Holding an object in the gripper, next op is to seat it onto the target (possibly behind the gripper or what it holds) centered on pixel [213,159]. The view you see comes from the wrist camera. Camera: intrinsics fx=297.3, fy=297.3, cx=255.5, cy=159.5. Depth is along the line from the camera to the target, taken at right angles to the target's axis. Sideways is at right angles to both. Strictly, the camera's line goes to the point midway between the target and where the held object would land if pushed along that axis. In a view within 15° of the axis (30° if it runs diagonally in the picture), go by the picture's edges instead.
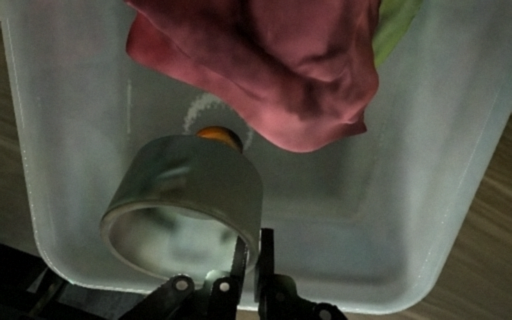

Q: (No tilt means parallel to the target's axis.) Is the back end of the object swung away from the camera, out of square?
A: Yes
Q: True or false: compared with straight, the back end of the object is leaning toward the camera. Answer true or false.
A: false
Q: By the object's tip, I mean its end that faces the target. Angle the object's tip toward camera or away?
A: away
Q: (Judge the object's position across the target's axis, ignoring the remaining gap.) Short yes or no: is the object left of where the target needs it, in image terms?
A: Yes
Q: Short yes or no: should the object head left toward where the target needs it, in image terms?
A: No
